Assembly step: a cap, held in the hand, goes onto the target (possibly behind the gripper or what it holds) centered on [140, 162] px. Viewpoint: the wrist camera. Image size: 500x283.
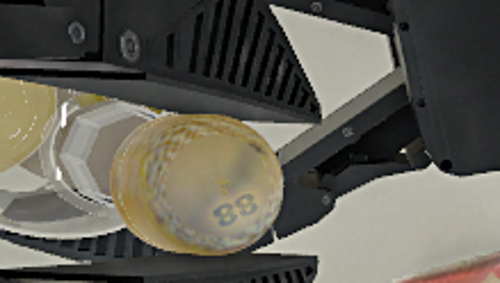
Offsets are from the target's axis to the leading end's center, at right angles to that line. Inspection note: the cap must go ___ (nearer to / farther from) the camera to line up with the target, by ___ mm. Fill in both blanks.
Nearer to, 4 mm
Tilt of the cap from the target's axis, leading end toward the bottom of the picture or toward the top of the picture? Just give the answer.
Down
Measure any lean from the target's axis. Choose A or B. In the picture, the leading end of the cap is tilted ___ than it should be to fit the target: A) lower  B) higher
A
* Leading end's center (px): (184, 183)
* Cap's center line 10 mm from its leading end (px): (205, 184)
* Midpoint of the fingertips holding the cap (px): (260, 187)
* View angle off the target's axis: 21 degrees
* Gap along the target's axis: 18 mm
